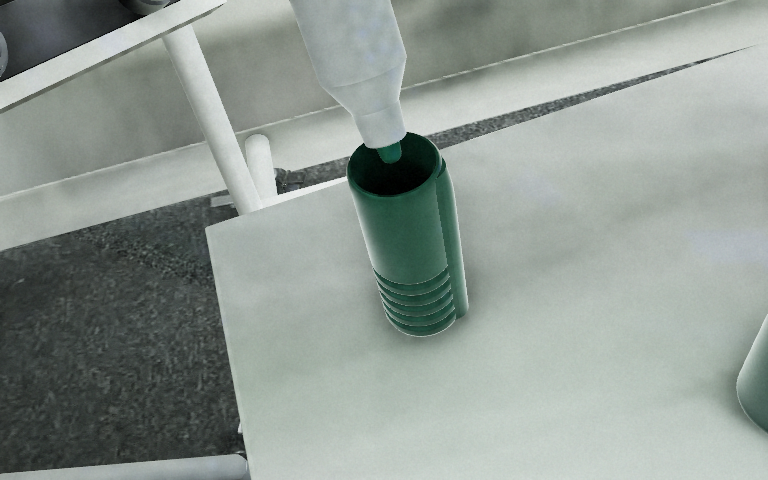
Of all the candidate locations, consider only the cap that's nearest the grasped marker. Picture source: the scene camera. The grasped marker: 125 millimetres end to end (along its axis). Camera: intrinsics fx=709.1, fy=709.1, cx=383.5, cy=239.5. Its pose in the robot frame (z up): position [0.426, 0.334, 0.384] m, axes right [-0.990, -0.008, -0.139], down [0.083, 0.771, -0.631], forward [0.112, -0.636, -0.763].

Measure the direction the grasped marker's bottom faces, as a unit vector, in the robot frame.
[-0.18, 0.37, -0.91]
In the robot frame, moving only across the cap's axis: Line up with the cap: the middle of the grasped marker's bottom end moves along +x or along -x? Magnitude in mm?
0 mm
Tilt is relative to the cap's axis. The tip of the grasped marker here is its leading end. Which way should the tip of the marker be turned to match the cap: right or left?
Left
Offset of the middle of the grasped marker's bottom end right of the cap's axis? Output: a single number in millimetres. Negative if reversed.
0
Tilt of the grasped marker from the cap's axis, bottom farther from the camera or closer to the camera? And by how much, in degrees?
23 deg closer
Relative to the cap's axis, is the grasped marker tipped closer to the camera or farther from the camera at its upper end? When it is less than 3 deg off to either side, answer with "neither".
Farther
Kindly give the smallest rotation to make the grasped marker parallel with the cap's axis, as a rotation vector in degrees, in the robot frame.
[-22, -10, 0]
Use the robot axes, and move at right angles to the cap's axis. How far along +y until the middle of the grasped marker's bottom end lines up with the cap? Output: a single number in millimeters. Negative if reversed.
0
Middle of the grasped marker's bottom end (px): [393, 161]
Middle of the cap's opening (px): [393, 163]
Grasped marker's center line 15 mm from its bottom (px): [365, 75]
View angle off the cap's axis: 46 deg
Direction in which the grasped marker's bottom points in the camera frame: [0.30, 0.85, 0.44]
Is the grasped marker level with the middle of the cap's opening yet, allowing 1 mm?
Yes
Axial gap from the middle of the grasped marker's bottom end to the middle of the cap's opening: 1 mm
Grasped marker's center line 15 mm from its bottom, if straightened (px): [380, 89]
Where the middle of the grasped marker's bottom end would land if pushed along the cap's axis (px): [393, 164]
